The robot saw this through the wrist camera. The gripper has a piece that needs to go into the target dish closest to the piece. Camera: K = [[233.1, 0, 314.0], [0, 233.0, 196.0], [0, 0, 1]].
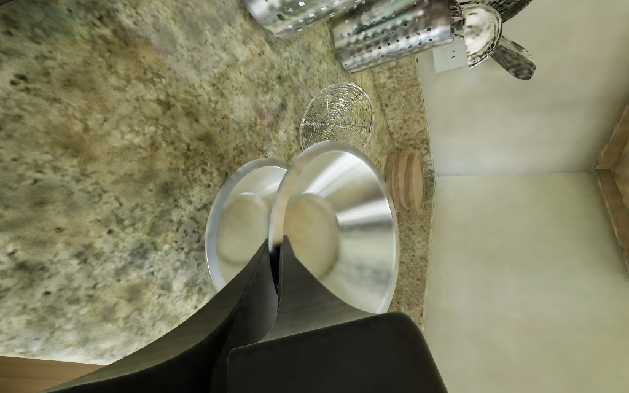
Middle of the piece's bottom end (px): [307, 237]
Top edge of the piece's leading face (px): [310, 195]
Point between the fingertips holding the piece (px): [277, 240]
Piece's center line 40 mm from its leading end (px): [344, 237]
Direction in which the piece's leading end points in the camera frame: [-0.70, 0.13, 0.70]
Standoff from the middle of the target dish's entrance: 36.8 mm
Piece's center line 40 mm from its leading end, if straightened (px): [350, 242]
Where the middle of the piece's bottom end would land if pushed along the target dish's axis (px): [275, 234]
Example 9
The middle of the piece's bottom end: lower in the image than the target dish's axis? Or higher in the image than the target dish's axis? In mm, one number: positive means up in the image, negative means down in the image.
-1.1
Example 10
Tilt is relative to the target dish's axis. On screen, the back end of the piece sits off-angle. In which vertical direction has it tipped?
Up
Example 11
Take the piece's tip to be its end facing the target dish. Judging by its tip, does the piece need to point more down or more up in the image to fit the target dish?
up
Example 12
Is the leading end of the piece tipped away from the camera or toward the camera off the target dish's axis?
Away
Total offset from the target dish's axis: 1.2 mm
